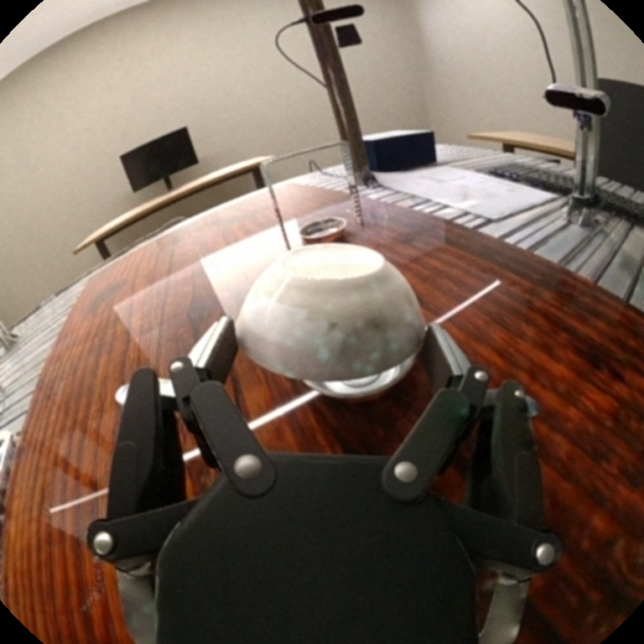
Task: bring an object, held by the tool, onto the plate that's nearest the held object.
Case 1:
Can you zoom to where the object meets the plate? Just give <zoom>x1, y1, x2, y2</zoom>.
<zoom>170, 240, 450, 520</zoom>
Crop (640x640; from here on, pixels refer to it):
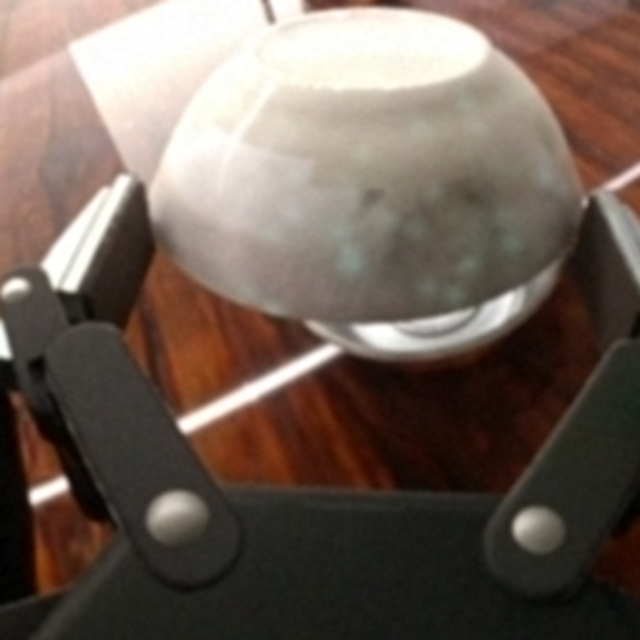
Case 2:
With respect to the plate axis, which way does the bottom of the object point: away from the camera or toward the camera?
toward
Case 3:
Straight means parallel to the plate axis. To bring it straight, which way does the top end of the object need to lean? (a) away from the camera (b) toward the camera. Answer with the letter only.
b
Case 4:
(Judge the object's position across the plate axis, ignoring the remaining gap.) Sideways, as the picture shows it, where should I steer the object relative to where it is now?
Further right
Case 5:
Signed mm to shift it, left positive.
-9.1 mm
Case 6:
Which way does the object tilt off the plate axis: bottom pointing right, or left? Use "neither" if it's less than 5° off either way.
left
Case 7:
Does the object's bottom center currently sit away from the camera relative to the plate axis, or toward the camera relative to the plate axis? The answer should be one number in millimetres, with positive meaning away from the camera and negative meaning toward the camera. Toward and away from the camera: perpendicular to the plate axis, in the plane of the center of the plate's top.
-6.0
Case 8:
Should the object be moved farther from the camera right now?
Yes
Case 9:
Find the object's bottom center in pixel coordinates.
x=368, y=175
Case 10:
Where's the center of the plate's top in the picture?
x=420, y=240
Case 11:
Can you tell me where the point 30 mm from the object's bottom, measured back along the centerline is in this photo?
x=368, y=52
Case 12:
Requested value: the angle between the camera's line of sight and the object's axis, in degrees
59°
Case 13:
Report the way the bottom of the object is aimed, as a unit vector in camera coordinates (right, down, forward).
[0.01, 0.85, 0.52]
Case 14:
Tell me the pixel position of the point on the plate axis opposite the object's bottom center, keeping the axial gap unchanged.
x=402, y=152
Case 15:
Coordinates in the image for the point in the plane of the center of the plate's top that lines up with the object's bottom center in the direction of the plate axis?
x=390, y=263
